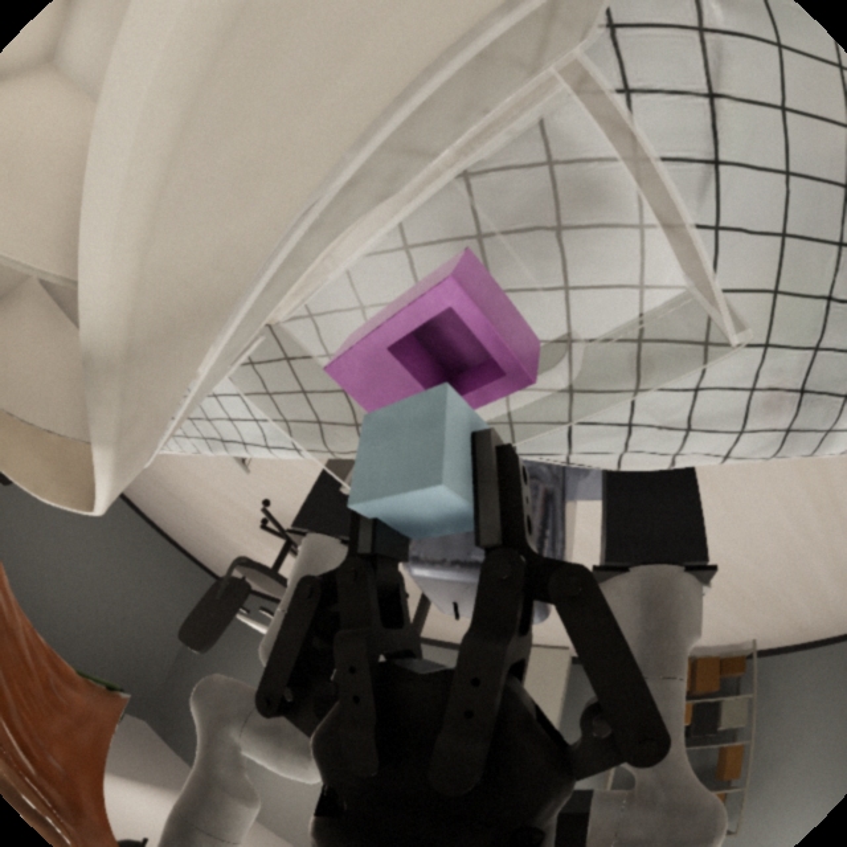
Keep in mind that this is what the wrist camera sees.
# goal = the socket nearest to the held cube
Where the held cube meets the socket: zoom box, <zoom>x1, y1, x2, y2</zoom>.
<zoom>290, 310, 600, 620</zoom>
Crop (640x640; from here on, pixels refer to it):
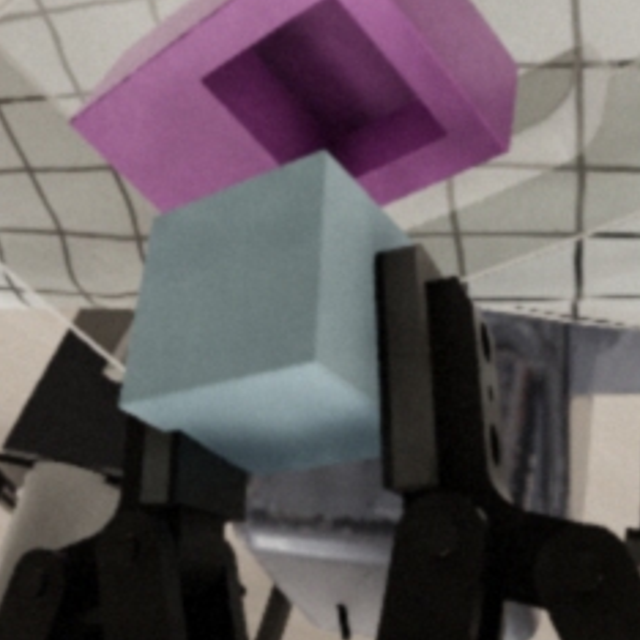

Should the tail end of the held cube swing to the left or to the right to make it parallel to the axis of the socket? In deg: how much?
Left, 15 degrees

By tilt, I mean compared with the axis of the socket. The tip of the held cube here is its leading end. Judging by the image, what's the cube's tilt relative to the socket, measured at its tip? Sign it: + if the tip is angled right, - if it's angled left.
-15°

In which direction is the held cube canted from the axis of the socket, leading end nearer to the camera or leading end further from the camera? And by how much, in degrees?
Nearer, 6 degrees

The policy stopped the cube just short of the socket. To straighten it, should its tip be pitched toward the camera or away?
Its tip should be pitched away from the camera.

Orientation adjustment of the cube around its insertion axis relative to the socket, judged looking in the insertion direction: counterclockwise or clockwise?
counterclockwise

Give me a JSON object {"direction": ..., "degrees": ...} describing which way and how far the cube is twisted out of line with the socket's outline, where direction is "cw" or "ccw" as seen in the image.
{"direction": "cw", "degrees": 9}

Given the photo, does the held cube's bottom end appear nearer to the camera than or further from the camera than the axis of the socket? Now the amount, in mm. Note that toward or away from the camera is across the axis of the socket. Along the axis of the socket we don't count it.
Further, 3 mm

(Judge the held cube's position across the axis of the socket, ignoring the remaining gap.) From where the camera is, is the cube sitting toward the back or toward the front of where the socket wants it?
back

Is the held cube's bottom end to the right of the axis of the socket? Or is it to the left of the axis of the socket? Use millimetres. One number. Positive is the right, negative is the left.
+5

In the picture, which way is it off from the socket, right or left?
right
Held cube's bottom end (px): (294, 238)
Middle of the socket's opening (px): (321, 105)
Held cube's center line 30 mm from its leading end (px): (282, 400)
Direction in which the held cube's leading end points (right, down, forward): [0.07, -0.82, 0.57]
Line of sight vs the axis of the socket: 38 degrees
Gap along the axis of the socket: 33 mm
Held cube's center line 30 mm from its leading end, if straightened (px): (238, 378)
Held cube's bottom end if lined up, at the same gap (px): (272, 216)
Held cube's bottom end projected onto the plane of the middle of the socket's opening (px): (339, 125)
